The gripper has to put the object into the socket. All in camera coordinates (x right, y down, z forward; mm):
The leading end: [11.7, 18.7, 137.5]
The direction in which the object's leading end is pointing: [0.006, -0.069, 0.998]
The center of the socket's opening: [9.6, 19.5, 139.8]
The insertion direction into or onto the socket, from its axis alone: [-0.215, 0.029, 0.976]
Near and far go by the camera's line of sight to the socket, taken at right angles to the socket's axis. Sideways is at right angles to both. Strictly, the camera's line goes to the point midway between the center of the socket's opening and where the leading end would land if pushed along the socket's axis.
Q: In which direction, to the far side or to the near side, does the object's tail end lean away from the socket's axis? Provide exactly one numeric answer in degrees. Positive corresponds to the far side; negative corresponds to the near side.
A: -10

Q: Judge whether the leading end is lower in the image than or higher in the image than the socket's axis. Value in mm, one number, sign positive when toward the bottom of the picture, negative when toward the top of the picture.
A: -1.1

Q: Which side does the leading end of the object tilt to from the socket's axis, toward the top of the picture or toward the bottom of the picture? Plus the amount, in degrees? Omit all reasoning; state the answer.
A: 10 degrees up

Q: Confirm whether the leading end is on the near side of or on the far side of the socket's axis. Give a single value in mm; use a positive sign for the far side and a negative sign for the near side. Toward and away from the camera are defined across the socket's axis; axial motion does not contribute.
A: +1.2
